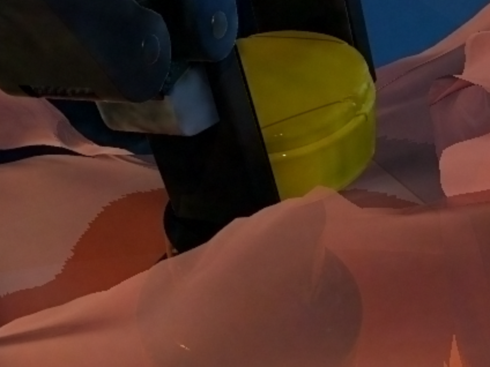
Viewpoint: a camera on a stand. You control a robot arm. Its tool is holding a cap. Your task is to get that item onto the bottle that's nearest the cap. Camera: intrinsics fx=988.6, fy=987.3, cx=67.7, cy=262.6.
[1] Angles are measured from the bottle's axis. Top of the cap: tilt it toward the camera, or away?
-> Toward
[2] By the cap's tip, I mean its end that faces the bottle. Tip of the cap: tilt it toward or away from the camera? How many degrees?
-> Away, 4°
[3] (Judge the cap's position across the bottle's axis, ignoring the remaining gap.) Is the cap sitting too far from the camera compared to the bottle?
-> Yes
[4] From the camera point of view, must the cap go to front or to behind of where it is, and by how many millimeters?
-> To front, 14.8 mm
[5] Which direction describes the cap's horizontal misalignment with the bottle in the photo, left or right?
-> Right
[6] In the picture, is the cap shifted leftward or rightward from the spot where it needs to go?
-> It's shifted rightward.
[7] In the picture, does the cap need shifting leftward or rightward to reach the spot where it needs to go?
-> It needs shifting leftward.
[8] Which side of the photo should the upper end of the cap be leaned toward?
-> The right.
